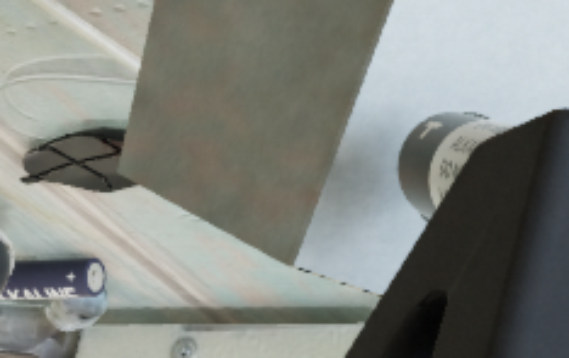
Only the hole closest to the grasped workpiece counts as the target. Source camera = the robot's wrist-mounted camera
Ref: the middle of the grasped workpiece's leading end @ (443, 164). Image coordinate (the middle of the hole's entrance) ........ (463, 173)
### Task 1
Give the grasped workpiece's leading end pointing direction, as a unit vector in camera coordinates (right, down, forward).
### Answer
[-0.28, -0.03, 0.96]

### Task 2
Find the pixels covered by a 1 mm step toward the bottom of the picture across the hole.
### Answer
9.9

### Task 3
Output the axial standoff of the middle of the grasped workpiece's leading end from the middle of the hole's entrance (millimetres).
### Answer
9.3

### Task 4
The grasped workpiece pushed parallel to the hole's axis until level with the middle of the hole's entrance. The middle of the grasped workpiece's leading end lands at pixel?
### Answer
(395, 147)

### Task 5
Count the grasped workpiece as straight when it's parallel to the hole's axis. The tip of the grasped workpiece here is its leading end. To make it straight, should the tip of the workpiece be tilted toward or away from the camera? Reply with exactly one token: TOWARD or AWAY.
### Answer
TOWARD

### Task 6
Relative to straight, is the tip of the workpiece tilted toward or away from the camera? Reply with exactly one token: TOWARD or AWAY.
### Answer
AWAY

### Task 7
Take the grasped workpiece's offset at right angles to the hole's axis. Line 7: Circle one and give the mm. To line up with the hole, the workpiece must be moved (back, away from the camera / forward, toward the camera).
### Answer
Back, away from the camera, 8.6 mm

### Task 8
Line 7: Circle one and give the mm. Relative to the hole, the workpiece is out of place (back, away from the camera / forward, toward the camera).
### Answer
Forward, toward the camera, 8.6 mm

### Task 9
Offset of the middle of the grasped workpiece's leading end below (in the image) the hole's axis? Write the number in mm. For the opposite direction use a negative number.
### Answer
-0.2
